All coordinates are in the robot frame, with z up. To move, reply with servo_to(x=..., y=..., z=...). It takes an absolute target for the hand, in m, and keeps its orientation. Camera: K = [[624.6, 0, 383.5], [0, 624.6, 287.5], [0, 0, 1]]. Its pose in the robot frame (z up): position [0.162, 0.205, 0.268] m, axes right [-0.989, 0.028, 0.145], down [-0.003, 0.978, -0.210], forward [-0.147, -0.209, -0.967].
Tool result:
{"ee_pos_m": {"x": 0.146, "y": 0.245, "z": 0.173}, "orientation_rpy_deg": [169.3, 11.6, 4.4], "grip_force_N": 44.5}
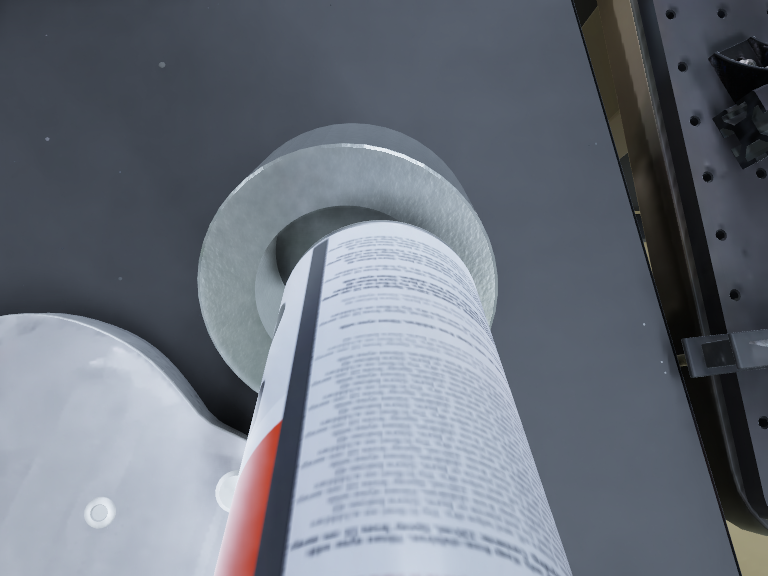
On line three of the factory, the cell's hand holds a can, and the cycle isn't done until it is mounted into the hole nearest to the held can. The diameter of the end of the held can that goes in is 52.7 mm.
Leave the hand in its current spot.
servo_to(x=0.146, y=0.245, z=0.173)

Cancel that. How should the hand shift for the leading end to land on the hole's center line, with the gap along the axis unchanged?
servo_to(x=0.155, y=0.246, z=0.171)
